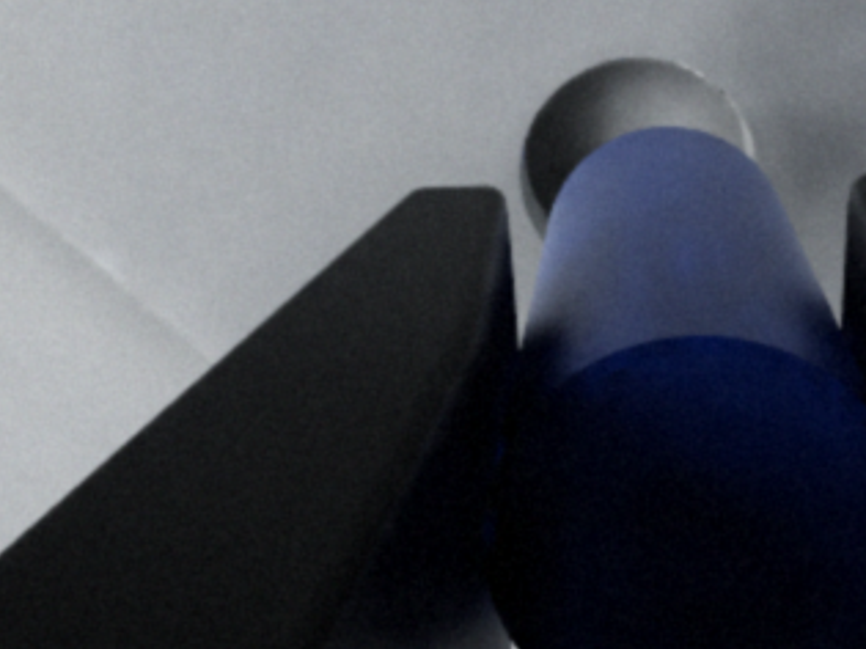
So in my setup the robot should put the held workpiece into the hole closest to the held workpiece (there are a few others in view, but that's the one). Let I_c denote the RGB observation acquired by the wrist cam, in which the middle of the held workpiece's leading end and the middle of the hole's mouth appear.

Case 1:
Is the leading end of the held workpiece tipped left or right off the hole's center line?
Right
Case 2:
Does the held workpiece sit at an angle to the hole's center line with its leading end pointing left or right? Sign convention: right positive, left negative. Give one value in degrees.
1.8
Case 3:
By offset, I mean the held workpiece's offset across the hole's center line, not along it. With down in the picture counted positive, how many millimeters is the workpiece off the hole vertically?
2 mm
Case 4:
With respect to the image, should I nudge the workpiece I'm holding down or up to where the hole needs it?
up
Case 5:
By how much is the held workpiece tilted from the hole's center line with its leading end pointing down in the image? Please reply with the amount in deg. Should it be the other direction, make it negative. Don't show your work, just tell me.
2.3
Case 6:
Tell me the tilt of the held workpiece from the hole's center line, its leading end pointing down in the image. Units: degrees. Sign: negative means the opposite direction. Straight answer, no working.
2.3
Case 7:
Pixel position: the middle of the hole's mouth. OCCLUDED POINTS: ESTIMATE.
(638, 174)
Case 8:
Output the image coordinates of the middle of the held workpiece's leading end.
(667, 244)
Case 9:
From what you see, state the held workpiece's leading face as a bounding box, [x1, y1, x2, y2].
[547, 125, 787, 359]
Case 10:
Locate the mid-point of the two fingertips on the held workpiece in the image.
(645, 281)
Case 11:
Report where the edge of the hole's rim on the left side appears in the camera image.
(521, 174)
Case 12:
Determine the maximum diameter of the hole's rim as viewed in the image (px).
233
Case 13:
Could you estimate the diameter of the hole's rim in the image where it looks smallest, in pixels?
226
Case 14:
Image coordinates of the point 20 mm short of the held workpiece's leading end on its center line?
(676, 328)
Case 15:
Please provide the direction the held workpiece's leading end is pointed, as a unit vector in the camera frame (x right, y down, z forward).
[0.01, -0.23, 0.97]
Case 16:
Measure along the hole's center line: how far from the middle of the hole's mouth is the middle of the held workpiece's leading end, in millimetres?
Unclear when looking along the axis: about 10 to 23 mm. A side view would settle it.
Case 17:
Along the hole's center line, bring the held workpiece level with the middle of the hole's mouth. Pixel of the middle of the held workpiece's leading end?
(658, 200)
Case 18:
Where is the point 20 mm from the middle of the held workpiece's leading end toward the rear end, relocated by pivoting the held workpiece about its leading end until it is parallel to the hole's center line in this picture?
(687, 342)
